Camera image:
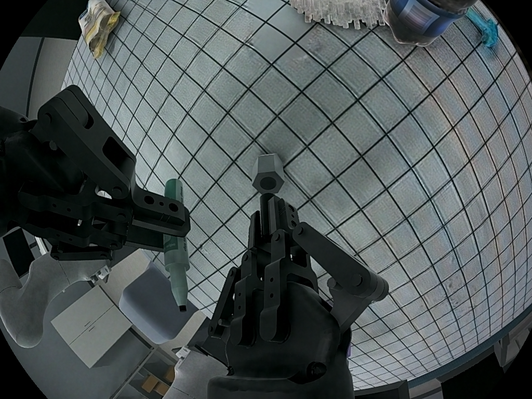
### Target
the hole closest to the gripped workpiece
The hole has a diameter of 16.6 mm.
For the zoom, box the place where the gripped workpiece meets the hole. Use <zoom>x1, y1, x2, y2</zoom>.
<zoom>220, 170, 320, 270</zoom>
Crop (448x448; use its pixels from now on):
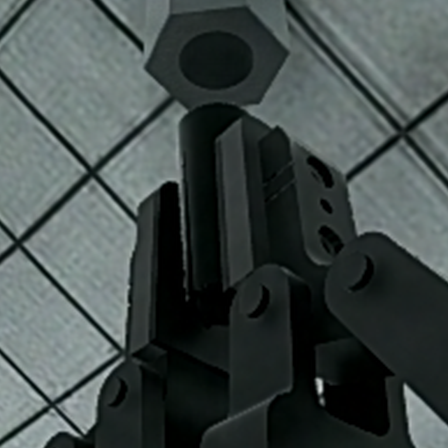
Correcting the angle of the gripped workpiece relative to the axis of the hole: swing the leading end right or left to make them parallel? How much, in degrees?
right, 1.4 degrees
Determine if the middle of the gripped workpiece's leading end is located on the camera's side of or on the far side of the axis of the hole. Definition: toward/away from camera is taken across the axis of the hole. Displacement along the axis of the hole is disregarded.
camera's side
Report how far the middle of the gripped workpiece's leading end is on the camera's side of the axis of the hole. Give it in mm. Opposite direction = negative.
2.3
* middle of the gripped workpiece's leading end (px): (216, 131)
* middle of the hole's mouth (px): (216, 61)
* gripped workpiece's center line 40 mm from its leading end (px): (227, 296)
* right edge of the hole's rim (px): (254, 60)
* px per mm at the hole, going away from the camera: 3.6
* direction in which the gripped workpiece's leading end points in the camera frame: [-0.04, -0.69, 0.72]
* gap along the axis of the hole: 24.8 mm
